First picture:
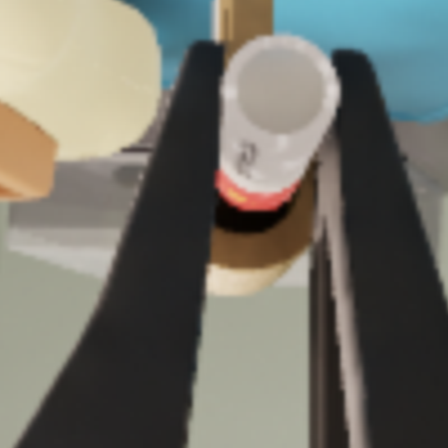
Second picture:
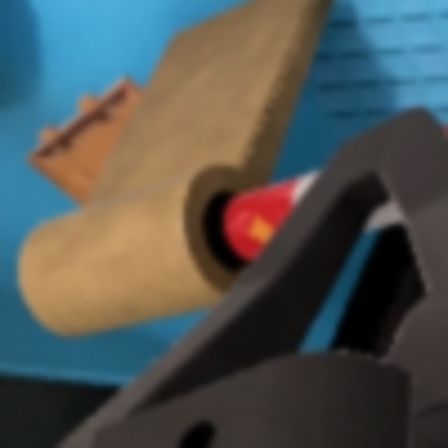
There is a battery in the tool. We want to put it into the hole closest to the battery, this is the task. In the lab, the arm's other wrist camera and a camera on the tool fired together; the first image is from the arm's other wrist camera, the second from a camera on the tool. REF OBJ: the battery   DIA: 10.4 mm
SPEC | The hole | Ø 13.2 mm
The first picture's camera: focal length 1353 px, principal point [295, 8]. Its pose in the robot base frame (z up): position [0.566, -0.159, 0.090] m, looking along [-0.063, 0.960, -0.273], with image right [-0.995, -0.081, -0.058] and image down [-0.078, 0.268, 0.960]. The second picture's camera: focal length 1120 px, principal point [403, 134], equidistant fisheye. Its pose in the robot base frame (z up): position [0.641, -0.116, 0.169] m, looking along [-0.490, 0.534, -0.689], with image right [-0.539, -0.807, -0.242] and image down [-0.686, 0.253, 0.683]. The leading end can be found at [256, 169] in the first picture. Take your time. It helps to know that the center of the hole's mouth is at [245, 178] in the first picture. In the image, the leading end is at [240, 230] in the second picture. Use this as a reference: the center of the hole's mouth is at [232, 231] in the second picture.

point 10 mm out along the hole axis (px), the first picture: [250, 165]
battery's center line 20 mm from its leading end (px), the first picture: [265, 138]
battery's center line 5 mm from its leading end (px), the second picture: [264, 223]
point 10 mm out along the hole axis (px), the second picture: [280, 218]
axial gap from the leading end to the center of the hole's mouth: 0 mm
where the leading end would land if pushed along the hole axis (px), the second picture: [239, 230]
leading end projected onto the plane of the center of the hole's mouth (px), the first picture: [256, 169]
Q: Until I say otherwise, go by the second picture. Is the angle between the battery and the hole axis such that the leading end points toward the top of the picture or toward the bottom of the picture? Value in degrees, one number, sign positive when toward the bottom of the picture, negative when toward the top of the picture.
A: 0
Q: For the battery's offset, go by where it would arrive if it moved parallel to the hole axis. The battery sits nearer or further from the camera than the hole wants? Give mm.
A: Further, 2 mm.
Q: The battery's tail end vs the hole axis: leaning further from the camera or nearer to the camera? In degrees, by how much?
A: 0°
